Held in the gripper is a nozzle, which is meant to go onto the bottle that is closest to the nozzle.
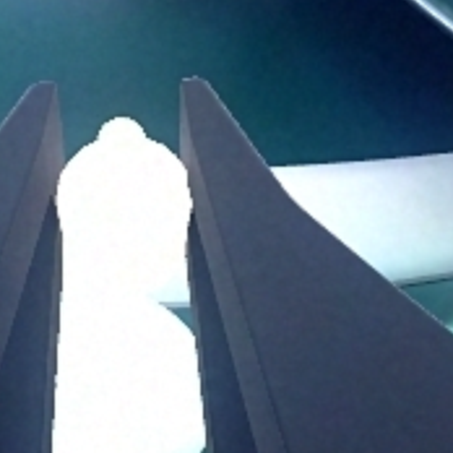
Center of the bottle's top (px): [102, 340]
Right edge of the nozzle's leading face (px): [186, 249]
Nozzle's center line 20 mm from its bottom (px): [119, 188]
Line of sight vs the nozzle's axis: 18°
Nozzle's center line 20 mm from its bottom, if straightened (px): [145, 159]
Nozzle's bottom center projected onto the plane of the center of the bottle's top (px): [112, 293]

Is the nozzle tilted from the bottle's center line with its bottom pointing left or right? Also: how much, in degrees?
6° right

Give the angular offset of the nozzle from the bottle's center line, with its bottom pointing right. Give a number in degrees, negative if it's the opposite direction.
6

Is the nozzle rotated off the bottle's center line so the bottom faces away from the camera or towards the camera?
Away

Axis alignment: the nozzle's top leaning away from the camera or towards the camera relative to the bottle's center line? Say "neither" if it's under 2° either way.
Towards

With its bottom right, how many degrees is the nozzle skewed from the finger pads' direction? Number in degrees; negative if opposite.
1

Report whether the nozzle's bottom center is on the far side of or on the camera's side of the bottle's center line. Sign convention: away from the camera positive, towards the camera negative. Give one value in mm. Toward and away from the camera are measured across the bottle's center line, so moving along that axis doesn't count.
8.5
